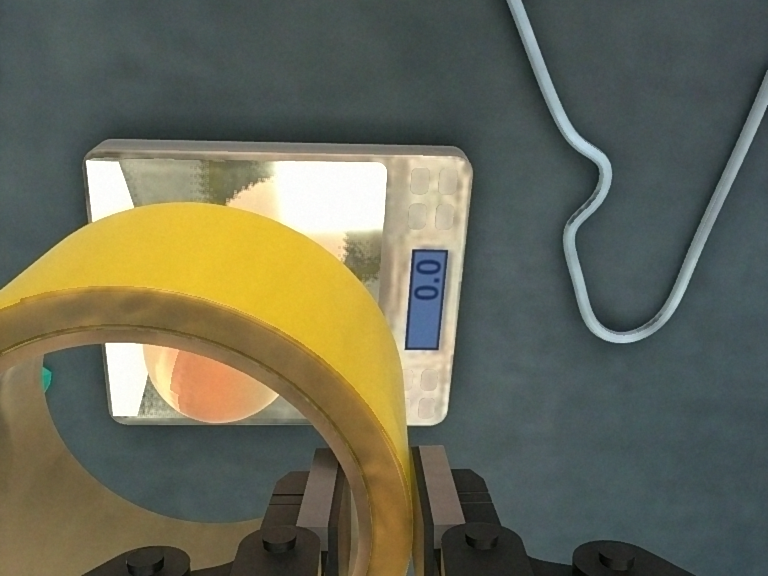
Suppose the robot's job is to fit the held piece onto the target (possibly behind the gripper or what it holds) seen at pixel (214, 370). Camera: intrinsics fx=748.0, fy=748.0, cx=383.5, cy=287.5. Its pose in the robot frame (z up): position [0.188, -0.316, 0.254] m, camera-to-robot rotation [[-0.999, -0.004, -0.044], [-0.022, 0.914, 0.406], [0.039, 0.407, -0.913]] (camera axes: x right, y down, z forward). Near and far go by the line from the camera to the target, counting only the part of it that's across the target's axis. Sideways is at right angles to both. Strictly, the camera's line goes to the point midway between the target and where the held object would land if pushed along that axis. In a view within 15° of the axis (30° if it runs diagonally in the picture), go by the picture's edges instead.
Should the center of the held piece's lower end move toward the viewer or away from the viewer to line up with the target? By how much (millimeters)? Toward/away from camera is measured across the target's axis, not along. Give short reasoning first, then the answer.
Leading end at (204, 394), target at (214, 370)
Gap along the axis ≈ 21.5 mm
Pushed straight on, it lands at (218, 353)
Its miss has a component of 16.9 px toward the viewer
Scale that way ≈ 3.06 px/mm
Offset = 16.9 / 3.06 = 5.5 mm
So: Away, 5.5 mm
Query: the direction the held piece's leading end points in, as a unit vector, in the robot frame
[-0.03, 0.03, -1.00]
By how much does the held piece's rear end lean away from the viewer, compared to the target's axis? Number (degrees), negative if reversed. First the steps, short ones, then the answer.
If it were straight, the held piece would be seen about 34° from end-on
It's seen about 33° from end-on
Its rear end leans 34 - 33 = 1° toward the viewer, so its leading end points away from the viewer
So: -1
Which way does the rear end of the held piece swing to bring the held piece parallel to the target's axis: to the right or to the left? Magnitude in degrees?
Right, 2°
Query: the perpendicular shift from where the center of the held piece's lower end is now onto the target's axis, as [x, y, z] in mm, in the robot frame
[1.5, 5.3, 0.0]
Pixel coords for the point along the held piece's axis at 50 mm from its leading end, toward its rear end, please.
(149, 526)
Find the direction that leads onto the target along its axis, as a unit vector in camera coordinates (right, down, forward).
[-0.04, -0.41, 0.91]
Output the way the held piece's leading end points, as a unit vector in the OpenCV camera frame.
[-0.01, -0.38, 0.93]
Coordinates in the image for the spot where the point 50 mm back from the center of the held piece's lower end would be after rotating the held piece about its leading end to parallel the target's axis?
(157, 533)
